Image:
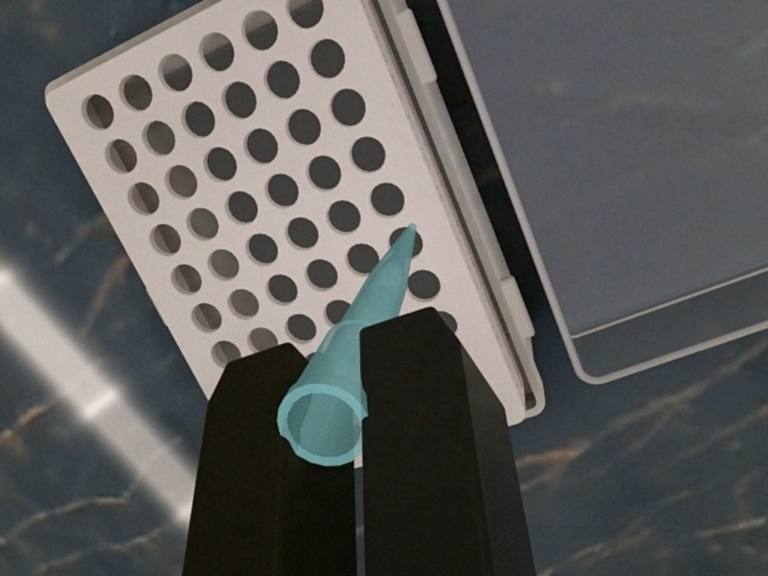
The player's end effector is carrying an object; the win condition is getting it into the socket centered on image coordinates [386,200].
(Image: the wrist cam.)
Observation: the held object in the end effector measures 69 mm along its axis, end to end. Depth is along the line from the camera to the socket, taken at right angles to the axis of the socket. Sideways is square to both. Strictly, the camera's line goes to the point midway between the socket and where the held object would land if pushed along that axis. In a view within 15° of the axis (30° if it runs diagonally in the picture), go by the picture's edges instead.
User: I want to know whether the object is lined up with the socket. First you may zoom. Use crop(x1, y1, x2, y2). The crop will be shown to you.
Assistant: crop(330, 150, 520, 340)
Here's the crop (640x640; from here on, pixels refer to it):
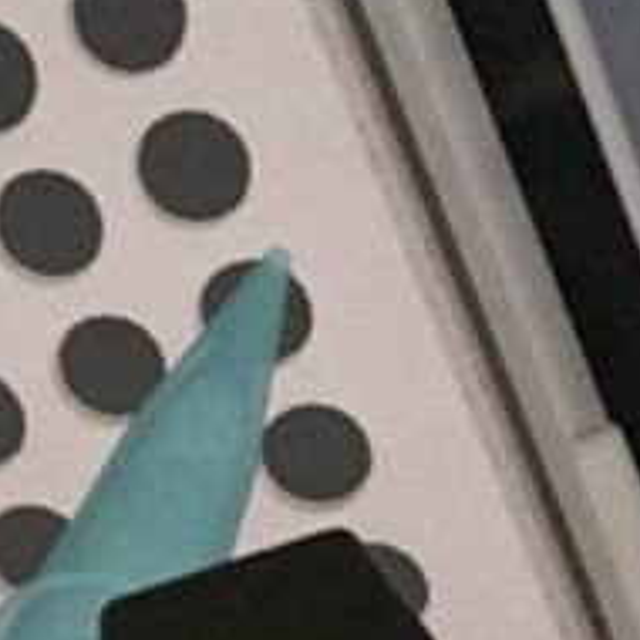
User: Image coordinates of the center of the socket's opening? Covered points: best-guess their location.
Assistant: [191, 170]
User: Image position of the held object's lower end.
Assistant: [277, 259]
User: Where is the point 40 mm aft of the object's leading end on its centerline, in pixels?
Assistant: [154, 528]
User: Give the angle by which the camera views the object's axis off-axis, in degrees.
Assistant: 18°
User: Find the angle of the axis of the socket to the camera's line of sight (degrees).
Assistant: 16°
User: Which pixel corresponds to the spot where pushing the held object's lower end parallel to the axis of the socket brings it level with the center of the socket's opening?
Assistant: [306, 198]
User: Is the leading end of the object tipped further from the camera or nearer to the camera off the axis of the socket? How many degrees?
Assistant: Nearer, 1°
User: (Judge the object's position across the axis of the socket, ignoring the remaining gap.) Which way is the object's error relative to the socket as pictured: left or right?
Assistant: Right
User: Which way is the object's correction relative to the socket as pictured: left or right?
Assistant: Left
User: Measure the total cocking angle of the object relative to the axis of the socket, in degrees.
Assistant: 1°
